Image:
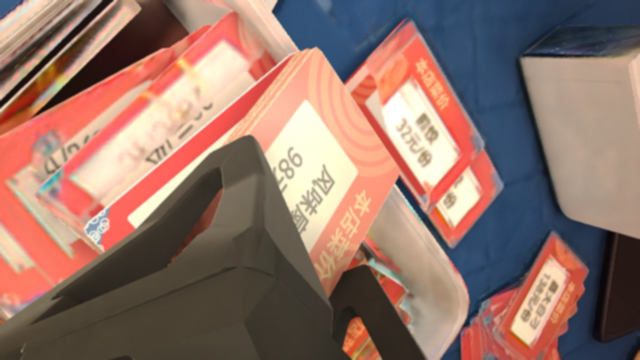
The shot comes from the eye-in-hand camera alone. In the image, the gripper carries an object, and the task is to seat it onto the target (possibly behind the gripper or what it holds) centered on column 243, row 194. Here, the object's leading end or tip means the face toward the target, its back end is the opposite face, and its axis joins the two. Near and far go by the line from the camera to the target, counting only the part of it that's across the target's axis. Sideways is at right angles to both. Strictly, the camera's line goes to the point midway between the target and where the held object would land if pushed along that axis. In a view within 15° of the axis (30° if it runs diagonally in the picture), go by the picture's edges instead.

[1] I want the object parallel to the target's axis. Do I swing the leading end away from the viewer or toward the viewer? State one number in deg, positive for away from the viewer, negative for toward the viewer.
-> 5

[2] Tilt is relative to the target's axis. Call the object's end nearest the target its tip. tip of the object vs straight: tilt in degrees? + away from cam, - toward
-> -5°

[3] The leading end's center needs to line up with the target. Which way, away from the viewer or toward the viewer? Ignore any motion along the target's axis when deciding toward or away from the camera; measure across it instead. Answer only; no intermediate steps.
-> toward

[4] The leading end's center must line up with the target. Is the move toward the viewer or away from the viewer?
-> toward

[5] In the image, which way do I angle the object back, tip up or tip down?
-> Tip up

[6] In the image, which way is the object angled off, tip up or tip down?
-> Tip down

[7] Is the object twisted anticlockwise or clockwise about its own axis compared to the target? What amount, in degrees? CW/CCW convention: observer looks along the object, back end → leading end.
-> anticlockwise, 3°

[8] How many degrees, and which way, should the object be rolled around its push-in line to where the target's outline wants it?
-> 3° clockwise.
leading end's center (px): [276, 216]
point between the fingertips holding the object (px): [296, 214]
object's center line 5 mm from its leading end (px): [287, 216]
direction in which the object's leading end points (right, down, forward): [-0.70, 0.02, 0.71]
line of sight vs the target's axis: 28°
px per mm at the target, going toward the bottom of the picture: 3.0
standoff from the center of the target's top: 24.1 mm
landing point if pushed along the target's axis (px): [243, 198]
